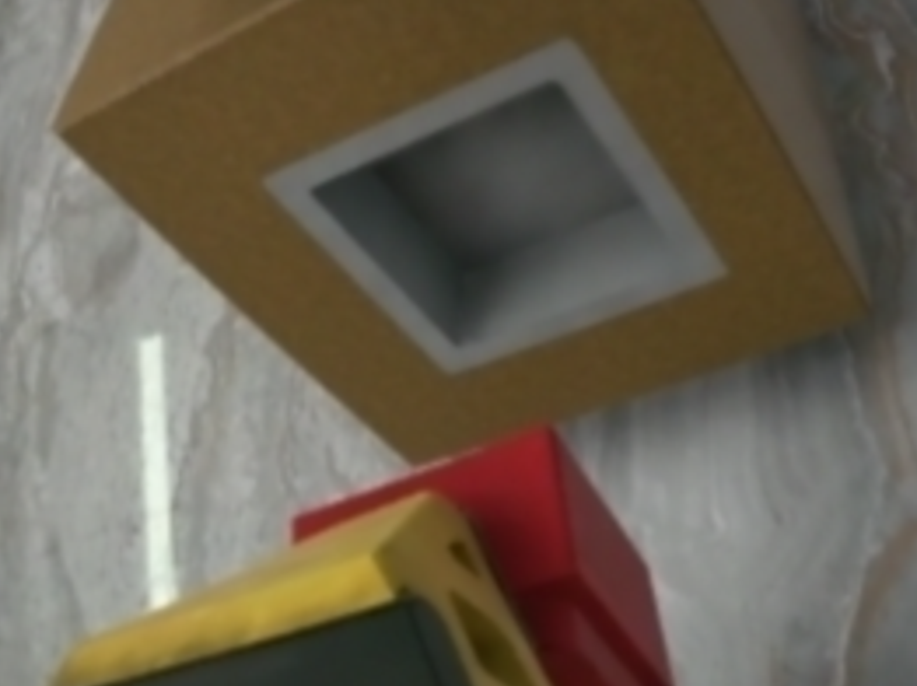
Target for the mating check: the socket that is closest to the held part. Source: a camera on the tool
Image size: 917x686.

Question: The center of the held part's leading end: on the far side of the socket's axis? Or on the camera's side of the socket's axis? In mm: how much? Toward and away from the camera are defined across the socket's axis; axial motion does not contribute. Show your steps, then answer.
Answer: Leading end at (478, 546), socket at (501, 229)
Gap along the axis ≈ 37.7 mm
Pushed straight in, it lands at (490, 304)
Its miss has a component of 75.6 px away from the camera
Scale that way ≈ 5.23 px/mm
Offset = 75.6 / 5.23 = 14.5 mm
So: far side, 14.5 mm
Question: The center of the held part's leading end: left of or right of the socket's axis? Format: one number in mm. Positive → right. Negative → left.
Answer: -1.1
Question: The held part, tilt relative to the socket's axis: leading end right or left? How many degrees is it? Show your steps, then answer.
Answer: Leading end at (478, 546)
10 mm back along its center line: (485, 618)
If it were straight, that would be at (474, 623)
The difference has a component of 11.5 px right
At about 9.07 px/mm, that's 11.5 / 9.07 = 1.3 mm
Its back end leans asin(1.3 / 10) = 7° that way, so its leading end points left
So: left, 7°
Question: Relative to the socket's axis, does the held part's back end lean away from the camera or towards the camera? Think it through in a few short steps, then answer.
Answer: Leading end at (478, 546)
10 mm back along its center line: (485, 618)
If it were straight, that would be at (474, 623)
The difference has a component of 4.4 px towards the camera
At about 3.96 px/mm, that's 4.4 / 3.96 = 1.1 mm
Its back end leans asin(1.1 / 10) = 6° that way, so its leading end points away from the camera
So: towards
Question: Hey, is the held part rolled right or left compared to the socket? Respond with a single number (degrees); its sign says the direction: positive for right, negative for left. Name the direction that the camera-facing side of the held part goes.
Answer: +6
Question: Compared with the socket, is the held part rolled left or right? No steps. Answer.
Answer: right
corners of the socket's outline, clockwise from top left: (306, 189), (555, 77), (687, 265), (457, 350)
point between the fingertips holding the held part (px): (493, 572)
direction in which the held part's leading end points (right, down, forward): [-0.08, -0.59, 0.81]
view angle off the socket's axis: 45°
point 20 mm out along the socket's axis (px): (496, 351)
